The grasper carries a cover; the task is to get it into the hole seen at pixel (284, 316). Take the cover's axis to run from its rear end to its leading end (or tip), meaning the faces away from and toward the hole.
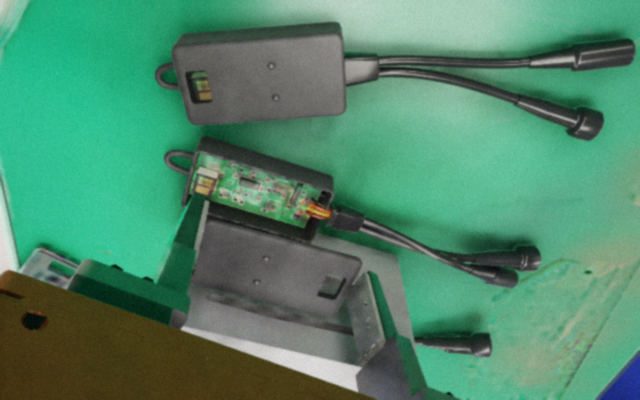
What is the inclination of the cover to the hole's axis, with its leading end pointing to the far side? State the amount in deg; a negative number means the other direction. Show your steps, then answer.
Leading end at (261, 300)
30 mm back along its center line: (282, 249)
If it were straight, that would be at (282, 251)
The difference has a component of 2.2 px to the far side
At about 1.63 px/mm, that's 2.2 / 1.63 = 1.3 mm
Its rear end leans asin(1.3 / 30) = 2° that way, so its leading end points to the near side
Final answer: -2
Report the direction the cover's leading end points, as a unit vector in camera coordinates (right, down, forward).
[-0.35, 0.79, 0.51]
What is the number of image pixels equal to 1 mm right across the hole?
2.3
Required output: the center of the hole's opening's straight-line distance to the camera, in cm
22.0 cm
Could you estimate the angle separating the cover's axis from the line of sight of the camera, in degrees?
46 degrees
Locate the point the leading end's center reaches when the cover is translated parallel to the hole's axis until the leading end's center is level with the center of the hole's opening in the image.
(259, 303)
